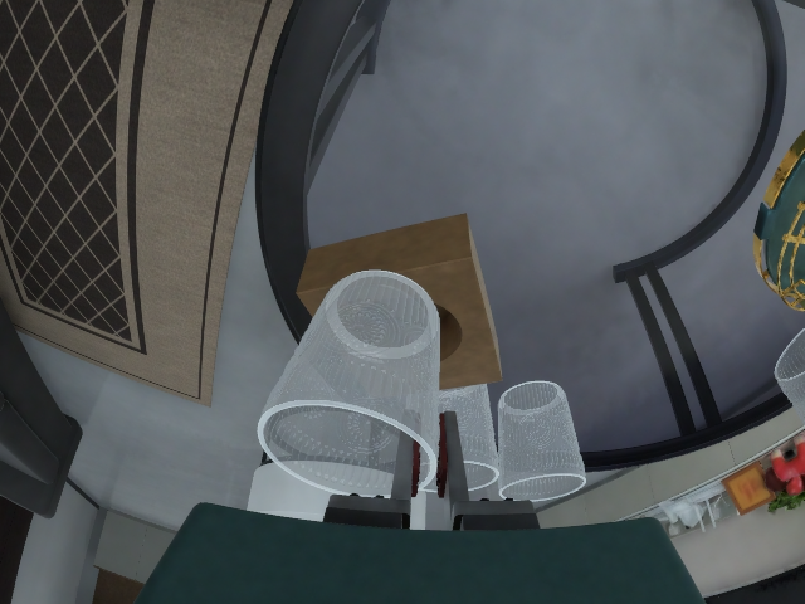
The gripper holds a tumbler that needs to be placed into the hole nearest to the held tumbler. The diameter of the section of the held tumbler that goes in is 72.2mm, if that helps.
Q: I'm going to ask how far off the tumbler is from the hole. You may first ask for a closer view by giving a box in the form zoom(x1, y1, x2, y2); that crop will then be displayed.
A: zoom(190, 70, 610, 490)
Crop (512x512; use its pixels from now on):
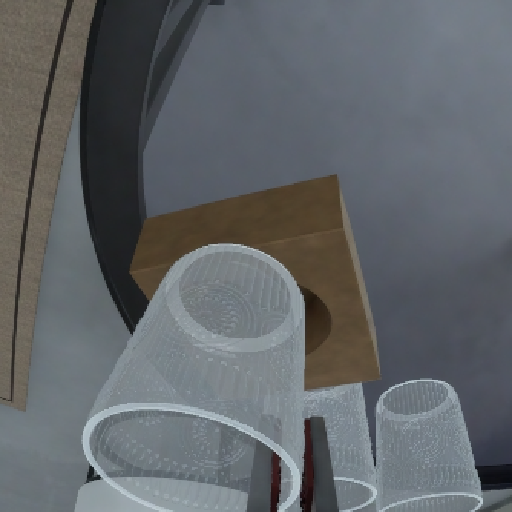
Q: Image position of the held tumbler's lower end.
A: (234, 297)
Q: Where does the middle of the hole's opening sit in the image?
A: (262, 325)
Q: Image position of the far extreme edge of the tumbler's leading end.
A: (231, 344)
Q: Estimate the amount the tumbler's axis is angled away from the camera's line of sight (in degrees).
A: 41°
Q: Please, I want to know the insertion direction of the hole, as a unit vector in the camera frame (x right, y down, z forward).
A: [0.04, -0.73, 0.68]
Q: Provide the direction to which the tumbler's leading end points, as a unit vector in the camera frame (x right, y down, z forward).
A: [0.13, -0.62, 0.78]
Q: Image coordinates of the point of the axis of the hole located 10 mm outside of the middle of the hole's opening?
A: (261, 340)
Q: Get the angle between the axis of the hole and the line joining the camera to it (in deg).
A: 52°
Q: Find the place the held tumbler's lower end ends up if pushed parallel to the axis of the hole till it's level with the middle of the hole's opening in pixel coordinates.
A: (234, 290)
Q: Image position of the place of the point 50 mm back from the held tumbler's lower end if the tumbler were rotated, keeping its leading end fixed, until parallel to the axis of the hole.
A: (225, 388)
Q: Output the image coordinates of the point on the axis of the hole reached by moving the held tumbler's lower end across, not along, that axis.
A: (261, 332)
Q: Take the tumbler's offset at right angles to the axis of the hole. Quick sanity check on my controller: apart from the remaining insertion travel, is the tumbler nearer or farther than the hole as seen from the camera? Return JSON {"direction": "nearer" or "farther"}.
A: {"direction": "nearer"}
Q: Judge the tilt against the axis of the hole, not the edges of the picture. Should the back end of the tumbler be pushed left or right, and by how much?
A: Right, 6°
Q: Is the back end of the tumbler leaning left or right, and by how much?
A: Left, 6°
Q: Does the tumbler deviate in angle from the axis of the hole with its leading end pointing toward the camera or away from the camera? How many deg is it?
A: Away, 8°
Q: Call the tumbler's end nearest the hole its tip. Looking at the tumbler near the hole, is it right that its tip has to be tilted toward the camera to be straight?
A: Yes
